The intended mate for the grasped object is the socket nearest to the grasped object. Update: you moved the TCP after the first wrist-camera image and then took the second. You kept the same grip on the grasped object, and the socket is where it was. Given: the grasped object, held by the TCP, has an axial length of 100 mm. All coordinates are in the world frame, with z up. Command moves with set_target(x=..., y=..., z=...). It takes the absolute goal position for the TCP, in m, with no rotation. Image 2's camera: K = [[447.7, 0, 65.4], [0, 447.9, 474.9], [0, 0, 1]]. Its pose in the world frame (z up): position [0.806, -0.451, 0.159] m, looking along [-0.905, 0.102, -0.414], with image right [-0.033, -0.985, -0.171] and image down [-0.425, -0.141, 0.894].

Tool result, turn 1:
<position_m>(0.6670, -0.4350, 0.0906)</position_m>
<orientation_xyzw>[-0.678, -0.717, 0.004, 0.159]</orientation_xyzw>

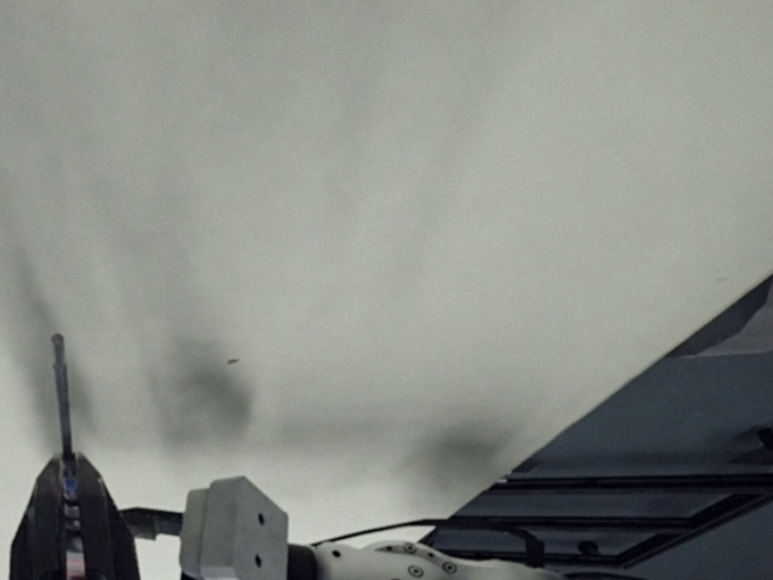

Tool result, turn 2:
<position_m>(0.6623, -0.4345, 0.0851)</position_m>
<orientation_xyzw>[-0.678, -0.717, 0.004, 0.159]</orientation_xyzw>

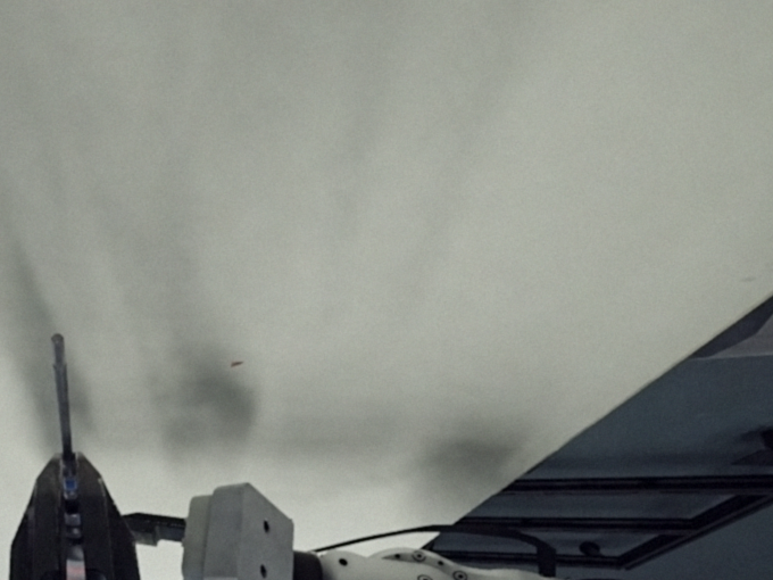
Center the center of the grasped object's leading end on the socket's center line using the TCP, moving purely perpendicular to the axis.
set_target(x=0.6621, y=-0.4355, z=0.0892)

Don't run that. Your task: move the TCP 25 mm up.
set_target(x=0.6623, y=-0.4345, z=0.1101)
